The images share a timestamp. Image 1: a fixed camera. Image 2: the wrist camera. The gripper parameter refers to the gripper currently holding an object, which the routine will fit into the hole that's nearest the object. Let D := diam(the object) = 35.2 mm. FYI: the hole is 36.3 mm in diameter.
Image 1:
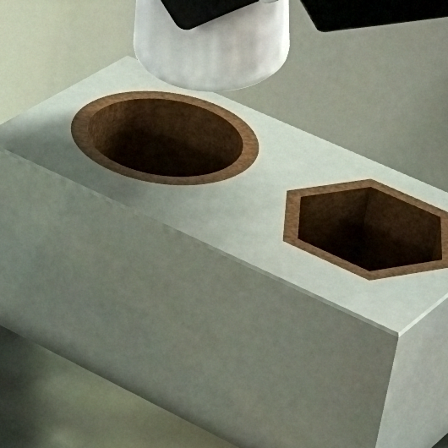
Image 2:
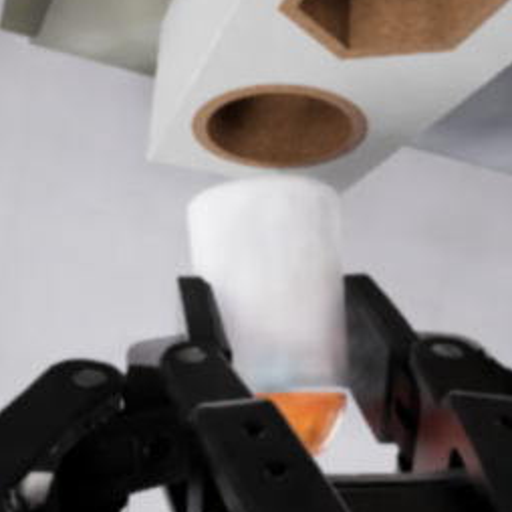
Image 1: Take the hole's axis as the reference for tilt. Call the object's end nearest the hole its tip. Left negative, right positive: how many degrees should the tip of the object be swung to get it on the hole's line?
-6°
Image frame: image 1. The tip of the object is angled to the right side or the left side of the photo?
It is angled to the right side.
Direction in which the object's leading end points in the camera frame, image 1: [0.01, 0.78, 0.62]
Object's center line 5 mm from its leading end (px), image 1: [211, 34]
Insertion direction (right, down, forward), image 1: [-0.10, 0.84, 0.54]
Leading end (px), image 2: [261, 198]
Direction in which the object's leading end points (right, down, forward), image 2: [-0.03, -0.97, 0.25]
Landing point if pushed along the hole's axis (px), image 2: [266, 116]
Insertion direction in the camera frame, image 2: [0.11, -0.95, 0.31]
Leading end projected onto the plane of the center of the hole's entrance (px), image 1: [198, 137]
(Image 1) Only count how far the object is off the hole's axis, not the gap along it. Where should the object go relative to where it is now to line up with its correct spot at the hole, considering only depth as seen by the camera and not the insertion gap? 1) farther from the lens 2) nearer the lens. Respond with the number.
2
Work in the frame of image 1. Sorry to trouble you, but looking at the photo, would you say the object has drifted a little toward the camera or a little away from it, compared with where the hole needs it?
away
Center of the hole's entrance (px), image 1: [165, 136]
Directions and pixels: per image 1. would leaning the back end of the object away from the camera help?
yes
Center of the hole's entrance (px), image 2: [277, 131]
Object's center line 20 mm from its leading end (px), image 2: [267, 281]
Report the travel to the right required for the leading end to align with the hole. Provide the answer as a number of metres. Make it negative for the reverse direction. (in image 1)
-0.0078
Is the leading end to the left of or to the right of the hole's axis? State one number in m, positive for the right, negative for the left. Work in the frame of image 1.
0.0078
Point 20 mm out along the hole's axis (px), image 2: [273, 203]
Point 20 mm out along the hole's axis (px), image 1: [175, 59]
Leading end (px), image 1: [211, 53]
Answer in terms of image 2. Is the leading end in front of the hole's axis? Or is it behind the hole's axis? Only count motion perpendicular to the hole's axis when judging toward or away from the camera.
In front
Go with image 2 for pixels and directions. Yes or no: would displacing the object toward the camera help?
No
